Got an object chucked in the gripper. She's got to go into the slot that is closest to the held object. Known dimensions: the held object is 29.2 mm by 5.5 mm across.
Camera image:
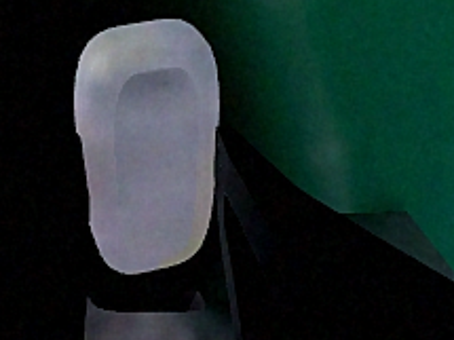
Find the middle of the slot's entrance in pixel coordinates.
(148, 301)

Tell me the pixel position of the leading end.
(153, 265)

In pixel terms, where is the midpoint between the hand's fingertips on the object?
(150, 151)

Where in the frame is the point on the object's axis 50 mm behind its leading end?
(150, 113)

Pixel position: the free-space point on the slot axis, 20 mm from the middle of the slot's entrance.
(168, 248)

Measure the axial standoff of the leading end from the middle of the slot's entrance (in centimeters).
0.8 cm

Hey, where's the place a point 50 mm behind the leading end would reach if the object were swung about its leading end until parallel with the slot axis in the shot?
(210, 100)

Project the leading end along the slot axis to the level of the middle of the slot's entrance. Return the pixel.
(146, 284)

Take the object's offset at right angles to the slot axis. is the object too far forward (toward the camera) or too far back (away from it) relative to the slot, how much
too far back, 6 mm

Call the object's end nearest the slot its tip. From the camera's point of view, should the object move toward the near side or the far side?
Toward the near side.

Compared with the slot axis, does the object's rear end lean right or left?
left

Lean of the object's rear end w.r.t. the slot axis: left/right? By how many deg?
left, 12°

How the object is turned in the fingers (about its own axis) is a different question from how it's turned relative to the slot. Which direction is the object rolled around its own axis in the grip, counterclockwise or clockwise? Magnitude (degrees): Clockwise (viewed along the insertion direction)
counterclockwise, 13°

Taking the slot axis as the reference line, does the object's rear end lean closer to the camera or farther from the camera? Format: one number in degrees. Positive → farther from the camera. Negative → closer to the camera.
-12

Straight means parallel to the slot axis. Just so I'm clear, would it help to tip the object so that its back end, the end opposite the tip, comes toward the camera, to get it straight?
No

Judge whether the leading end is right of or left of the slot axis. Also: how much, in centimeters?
left, 0.2 cm

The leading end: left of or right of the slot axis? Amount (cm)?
left, 0.2 cm

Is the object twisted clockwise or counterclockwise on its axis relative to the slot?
counterclockwise

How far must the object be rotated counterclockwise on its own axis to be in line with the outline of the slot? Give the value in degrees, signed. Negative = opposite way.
-5
